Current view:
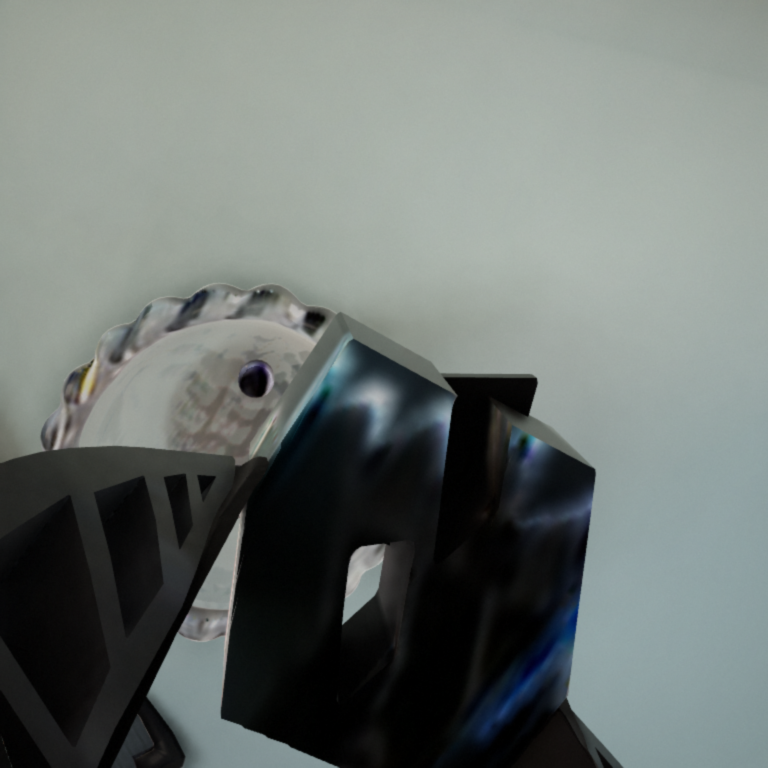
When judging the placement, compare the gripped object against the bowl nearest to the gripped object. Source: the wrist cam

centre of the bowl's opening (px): [230, 473]
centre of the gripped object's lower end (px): [396, 537]
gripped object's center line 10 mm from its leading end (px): [405, 567]
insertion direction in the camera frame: [-0.11, -0.22, 0.97]
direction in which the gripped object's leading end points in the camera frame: [-0.10, -0.21, 0.97]
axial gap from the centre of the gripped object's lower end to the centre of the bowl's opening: 0.100 m
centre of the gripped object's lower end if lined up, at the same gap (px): [194, 704]
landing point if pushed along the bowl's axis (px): [344, 376]
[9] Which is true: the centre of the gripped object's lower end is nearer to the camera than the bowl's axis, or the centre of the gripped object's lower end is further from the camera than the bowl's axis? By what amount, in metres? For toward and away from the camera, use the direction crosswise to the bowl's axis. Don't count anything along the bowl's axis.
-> nearer, 0.023 m
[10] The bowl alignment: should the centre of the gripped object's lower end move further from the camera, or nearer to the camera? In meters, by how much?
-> further, 0.023 m
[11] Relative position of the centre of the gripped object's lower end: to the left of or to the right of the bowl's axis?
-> right
